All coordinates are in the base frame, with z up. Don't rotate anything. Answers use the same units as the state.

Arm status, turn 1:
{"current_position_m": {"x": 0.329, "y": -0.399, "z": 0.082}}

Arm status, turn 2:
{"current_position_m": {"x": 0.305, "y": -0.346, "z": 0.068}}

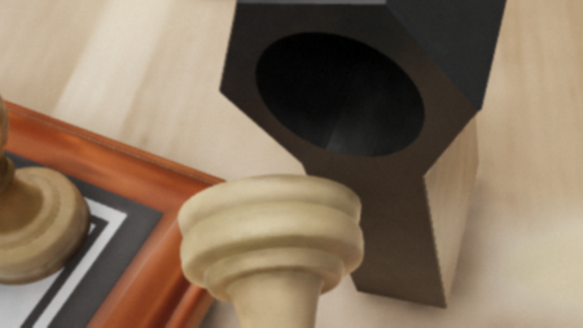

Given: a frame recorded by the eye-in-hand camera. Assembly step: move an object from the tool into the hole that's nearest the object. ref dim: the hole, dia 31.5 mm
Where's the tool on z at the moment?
0.068
